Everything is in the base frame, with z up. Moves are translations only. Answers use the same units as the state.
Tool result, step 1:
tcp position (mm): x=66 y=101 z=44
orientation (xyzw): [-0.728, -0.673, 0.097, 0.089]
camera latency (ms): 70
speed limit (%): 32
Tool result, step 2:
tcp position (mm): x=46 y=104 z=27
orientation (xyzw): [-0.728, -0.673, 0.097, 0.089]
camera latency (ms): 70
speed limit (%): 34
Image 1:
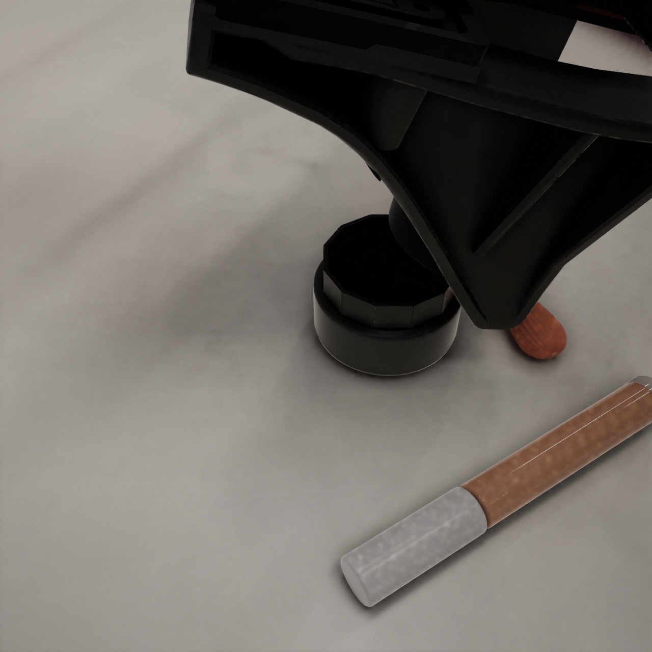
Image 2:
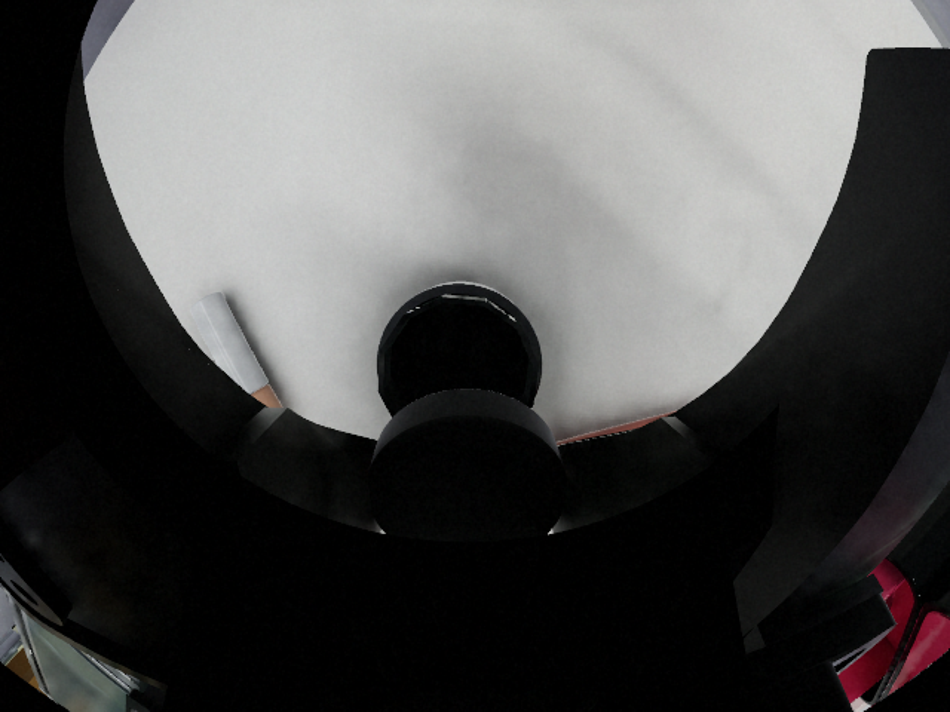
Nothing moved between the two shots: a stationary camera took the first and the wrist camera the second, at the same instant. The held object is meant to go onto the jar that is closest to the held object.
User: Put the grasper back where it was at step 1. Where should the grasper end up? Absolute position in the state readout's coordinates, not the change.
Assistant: x=66 y=101 z=44

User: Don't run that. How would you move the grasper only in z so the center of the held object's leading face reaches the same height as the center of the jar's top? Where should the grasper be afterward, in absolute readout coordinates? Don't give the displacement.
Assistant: x=46 y=104 z=21
